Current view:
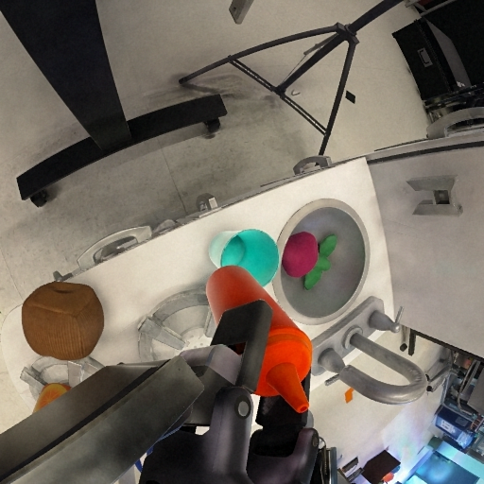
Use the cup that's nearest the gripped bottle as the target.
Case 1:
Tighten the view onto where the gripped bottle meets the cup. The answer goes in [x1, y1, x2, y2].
[150, 150, 440, 440]
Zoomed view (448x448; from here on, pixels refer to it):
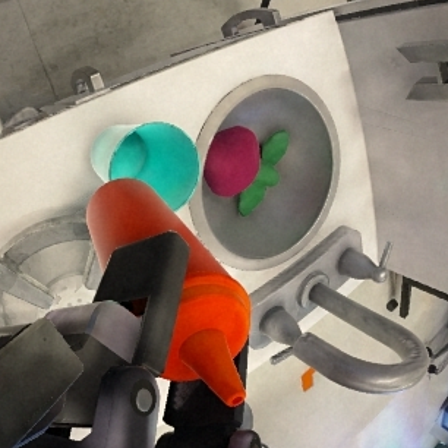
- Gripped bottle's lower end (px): [124, 213]
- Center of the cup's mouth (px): [157, 171]
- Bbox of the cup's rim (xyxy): [111, 124, 198, 216]
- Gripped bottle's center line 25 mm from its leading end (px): [136, 235]
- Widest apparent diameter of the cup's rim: 94 px
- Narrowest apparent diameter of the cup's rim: 85 px
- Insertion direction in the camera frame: [-0.34, -0.09, 0.94]
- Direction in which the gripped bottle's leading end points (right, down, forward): [-0.25, -0.17, 0.95]
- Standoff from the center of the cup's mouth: 7 mm
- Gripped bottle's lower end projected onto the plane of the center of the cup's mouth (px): [119, 209]
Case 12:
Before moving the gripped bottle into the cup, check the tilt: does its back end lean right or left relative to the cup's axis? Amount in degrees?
5 degrees left
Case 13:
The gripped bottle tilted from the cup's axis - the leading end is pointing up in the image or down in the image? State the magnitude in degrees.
4 degrees up
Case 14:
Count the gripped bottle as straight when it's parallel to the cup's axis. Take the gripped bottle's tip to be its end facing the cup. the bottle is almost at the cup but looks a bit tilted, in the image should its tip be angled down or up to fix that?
its tip should be angled down.
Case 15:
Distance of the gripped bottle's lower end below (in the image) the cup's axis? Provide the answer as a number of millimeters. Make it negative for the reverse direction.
17
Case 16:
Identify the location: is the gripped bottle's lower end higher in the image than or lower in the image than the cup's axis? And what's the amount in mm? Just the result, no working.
17 mm lower
